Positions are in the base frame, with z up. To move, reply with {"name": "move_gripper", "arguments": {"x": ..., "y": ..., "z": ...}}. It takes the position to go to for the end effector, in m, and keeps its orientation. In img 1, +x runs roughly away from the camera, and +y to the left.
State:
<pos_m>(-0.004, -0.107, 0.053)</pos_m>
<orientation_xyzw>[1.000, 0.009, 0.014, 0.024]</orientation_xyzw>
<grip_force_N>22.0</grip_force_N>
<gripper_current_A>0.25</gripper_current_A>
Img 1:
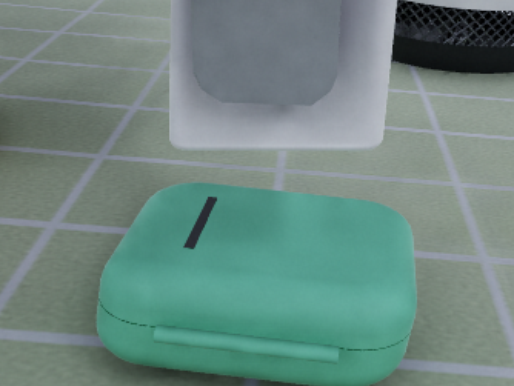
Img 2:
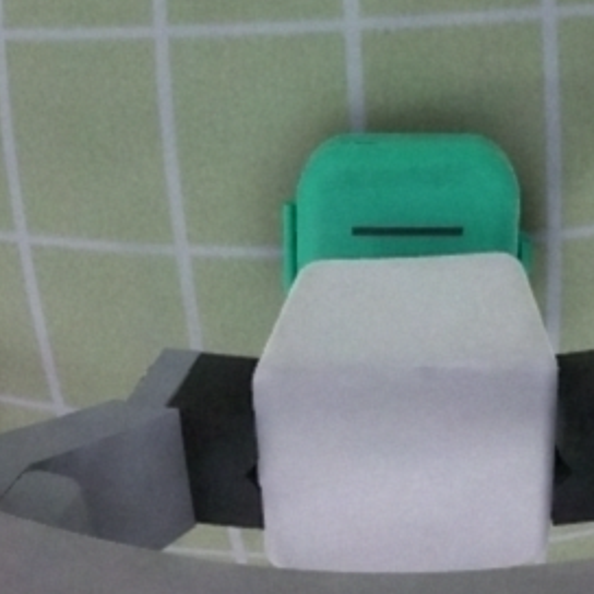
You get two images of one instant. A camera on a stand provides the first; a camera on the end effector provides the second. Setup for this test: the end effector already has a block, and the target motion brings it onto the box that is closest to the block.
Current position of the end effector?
(-0.004, -0.107, 0.053)
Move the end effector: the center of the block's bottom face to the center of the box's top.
{"name": "move_gripper", "arguments": {"x": -0.004, "y": -0.107, "z": 0.032}}
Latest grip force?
22.0 N
